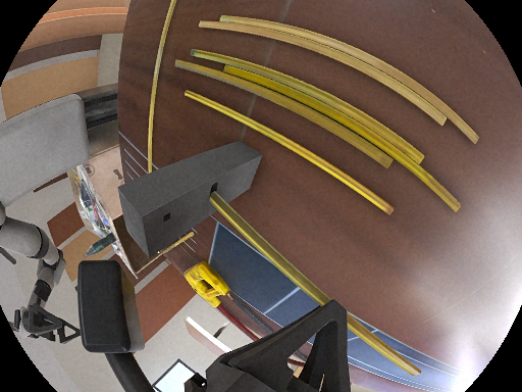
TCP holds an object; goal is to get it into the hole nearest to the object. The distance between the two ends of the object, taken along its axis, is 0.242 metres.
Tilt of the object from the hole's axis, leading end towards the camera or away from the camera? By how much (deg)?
Away, 1°
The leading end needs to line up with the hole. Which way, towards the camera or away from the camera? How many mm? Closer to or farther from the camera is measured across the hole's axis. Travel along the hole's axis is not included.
Towards, 2.0 mm
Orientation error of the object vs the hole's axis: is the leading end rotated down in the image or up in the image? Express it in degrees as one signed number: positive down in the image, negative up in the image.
-7
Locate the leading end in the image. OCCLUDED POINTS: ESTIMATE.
x=212, y=196
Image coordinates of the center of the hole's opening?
x=213, y=189
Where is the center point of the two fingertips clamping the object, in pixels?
x=333, y=307
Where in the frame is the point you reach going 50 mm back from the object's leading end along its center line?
x=260, y=243
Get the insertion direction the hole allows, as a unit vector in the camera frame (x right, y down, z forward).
[-0.80, -0.55, 0.24]
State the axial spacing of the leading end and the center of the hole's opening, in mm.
1.3 mm
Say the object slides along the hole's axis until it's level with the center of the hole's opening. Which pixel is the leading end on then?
x=211, y=195
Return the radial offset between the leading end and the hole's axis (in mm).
4.9 mm
